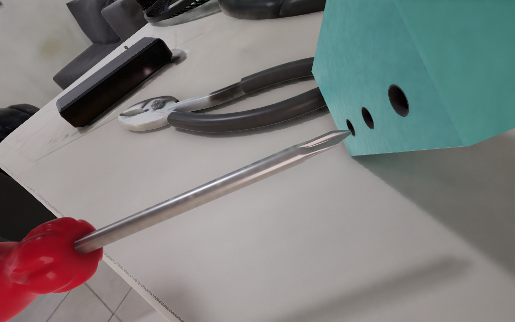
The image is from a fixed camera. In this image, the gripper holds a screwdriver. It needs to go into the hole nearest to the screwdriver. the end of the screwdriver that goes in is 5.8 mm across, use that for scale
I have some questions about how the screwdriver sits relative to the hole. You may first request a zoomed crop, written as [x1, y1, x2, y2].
[280, 30, 460, 210]
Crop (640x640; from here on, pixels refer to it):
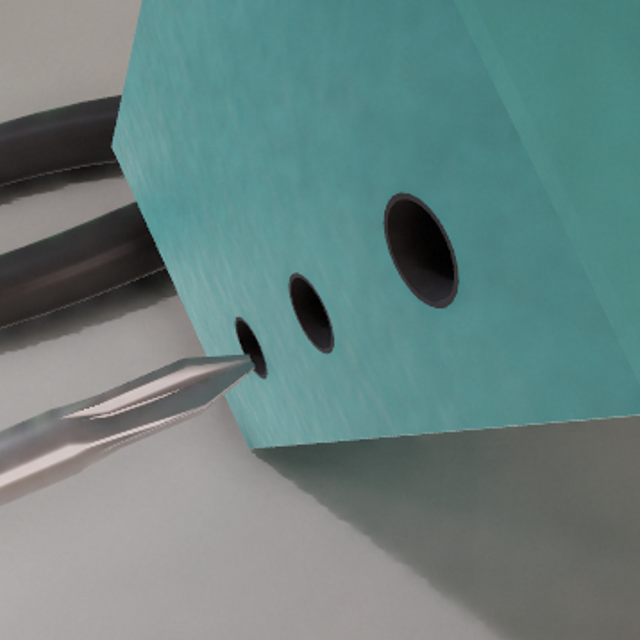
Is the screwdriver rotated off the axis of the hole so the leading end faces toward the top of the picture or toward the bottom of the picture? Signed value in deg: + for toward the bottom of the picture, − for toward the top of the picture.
+1
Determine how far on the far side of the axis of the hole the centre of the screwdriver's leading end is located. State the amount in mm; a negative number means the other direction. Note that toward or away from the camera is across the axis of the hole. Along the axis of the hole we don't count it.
-7.1
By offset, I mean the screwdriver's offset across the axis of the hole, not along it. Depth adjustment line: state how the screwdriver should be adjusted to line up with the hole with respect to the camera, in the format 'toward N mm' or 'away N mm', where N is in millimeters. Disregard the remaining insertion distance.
away 7.1 mm
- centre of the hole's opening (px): (310, 313)
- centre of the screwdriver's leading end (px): (250, 362)
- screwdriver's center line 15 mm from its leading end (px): (76, 436)
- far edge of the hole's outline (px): (298, 319)
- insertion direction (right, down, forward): [0.91, -0.40, -0.13]
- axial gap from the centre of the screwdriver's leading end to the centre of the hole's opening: 8.0 mm
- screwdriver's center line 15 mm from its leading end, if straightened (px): (76, 438)
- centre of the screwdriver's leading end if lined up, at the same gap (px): (223, 352)
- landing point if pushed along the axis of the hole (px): (347, 320)
